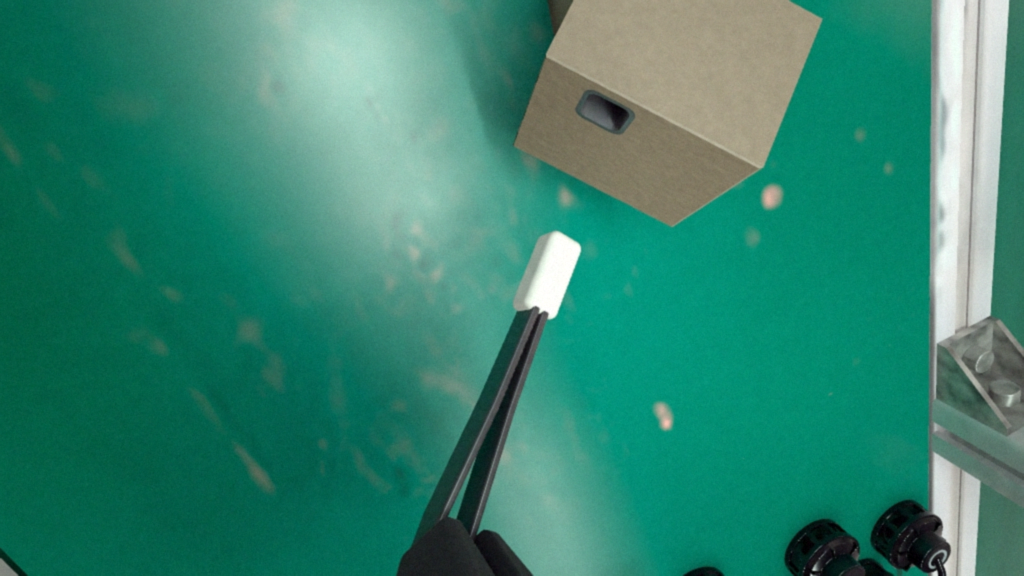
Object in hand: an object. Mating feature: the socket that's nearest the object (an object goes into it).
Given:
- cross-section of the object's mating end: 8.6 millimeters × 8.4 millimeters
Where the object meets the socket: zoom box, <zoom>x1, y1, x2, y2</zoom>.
<zoom>370, 60, 770, 460</zoom>
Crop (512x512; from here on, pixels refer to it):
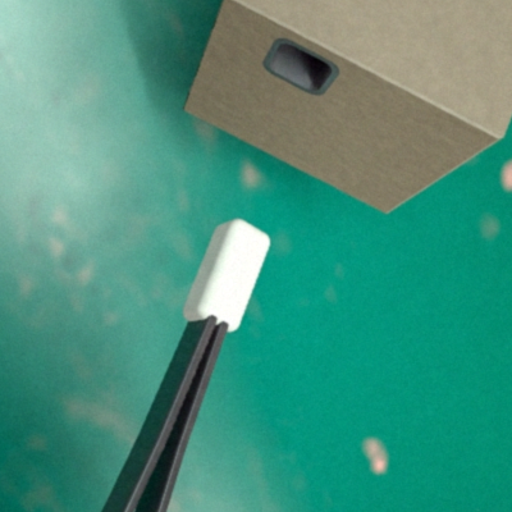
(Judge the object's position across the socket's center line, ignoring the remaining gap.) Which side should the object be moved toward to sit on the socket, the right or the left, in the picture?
left
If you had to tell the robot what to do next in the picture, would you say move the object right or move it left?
I'd say move it left.
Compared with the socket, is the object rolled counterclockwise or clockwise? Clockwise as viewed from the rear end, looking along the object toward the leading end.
Clockwise
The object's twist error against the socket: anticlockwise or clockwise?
The twist error is clockwise.
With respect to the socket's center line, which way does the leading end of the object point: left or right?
Left
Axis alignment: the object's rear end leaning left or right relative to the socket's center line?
Right
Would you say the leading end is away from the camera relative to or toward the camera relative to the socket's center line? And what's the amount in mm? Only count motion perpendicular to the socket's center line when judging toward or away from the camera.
Away, 4.0 mm
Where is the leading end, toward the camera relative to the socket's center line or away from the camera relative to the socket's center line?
Away
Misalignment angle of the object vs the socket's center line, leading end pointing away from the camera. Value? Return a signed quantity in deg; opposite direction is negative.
+4
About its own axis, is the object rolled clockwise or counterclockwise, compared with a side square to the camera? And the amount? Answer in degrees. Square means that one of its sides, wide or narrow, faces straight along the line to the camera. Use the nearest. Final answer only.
Clockwise, 24°
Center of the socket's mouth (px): (299, 67)
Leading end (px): (245, 229)
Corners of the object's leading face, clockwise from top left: (214, 222), (238, 213), (276, 236), (251, 244)
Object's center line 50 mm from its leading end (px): (137, 501)
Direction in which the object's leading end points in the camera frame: [0.36, -0.89, 0.28]
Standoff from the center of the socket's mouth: 30.7 mm
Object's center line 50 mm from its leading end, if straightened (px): (120, 493)
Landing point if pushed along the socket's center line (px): (312, 86)
